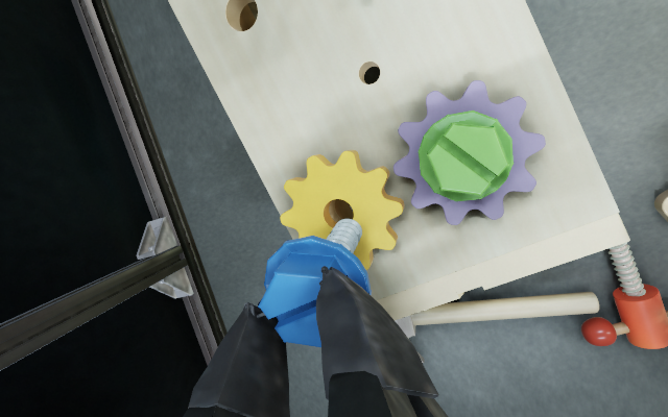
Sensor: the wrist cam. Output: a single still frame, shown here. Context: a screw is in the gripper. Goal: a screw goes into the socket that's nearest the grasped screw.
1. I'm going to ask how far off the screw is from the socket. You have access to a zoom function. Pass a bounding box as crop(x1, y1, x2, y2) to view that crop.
crop(280, 180, 390, 290)
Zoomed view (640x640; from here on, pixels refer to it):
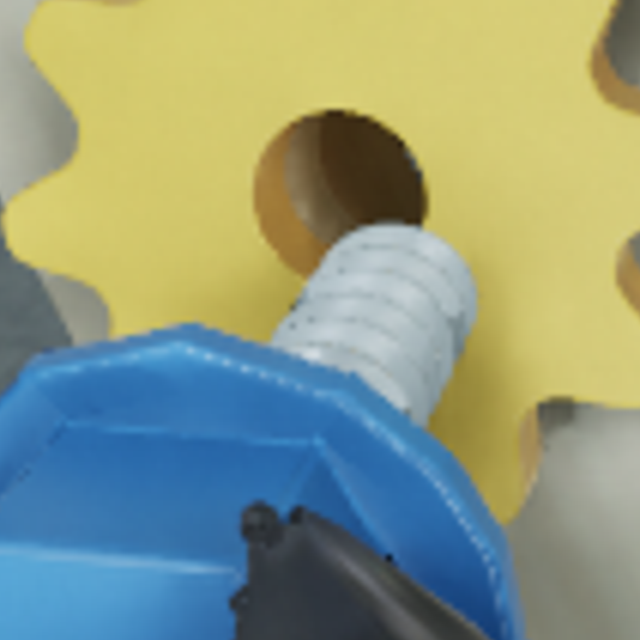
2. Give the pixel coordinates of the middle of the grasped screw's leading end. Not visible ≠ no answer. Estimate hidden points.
[409, 290]
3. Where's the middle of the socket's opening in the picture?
[338, 200]
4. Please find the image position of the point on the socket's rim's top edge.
[338, 110]
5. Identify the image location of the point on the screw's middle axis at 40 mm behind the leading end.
[248, 580]
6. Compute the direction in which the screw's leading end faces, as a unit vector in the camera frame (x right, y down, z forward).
[0.26, -0.34, 0.90]
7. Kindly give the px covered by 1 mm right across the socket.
13.1
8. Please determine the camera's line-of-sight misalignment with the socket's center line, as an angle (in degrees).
19.7°
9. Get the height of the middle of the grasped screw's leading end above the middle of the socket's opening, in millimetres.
3 mm
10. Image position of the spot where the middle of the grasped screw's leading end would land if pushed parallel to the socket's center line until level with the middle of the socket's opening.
[419, 279]
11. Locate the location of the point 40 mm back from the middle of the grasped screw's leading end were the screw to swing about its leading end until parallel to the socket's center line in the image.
[249, 487]
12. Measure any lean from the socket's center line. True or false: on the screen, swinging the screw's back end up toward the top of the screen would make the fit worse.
False
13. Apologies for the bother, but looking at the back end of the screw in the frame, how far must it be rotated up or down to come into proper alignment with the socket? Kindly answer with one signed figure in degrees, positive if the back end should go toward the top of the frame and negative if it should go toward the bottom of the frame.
+8.0°
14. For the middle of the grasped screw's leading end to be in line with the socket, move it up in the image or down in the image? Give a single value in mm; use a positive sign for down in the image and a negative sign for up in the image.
-6
